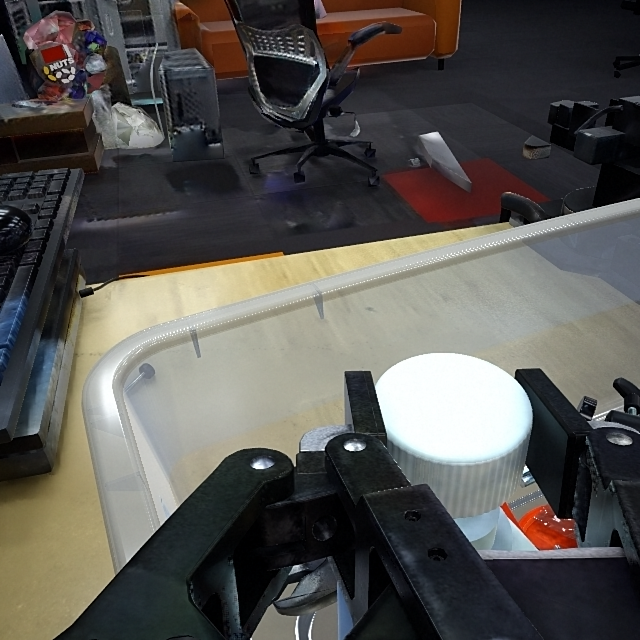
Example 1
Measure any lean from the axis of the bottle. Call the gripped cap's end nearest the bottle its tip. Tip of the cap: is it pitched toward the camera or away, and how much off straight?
Away, 3°
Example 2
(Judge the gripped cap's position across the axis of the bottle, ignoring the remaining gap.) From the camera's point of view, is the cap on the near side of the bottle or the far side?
The near side.
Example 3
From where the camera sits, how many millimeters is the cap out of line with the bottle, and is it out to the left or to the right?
3.2 mm, to the left
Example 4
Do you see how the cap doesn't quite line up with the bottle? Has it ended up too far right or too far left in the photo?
It's ended up too far left.
